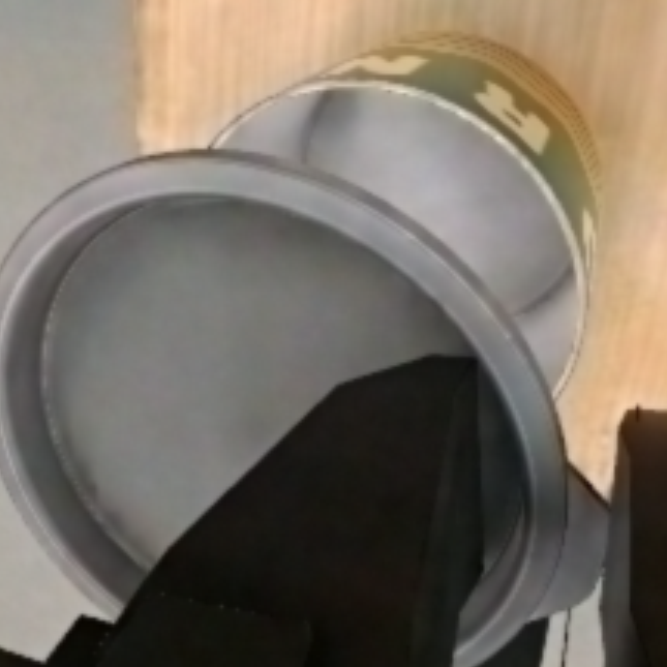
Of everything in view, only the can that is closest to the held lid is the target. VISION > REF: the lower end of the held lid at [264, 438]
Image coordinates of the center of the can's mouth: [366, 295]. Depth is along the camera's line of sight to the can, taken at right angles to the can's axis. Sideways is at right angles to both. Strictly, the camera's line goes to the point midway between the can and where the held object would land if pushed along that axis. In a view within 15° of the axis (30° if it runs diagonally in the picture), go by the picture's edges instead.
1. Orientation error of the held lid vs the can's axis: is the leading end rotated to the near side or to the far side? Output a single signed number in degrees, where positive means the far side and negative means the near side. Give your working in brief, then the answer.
If it were straight, the held lid would be seen about 44° from end-on
It's seen about 39° from end-on
Its back end leans 44 - 39 = 5° to the near side, so its leading end points to the far side
Final answer: 5
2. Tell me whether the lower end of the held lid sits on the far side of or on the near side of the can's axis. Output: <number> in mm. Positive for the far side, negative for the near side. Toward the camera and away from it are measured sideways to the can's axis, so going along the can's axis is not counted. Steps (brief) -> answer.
Leading end at [264, 438], can at [366, 295]
Gap along the axis ≈ 36.8 mm
Pushed straight in, it lands at [367, 295]
Its miss has a component of 1.2 px to the near side
Scale that way ≈ 5.75 px/mm
Offset = 1.2 / 5.75 = 0.2 mm
Final answer: -0.2
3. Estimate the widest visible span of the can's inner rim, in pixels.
413 px
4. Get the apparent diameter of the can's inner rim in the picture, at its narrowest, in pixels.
353 px
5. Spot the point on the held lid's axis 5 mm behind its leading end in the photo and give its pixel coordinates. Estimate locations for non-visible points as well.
[247, 462]
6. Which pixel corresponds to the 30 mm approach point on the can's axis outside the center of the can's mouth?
[286, 406]
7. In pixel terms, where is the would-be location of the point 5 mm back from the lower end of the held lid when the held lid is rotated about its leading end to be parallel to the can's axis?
[245, 465]
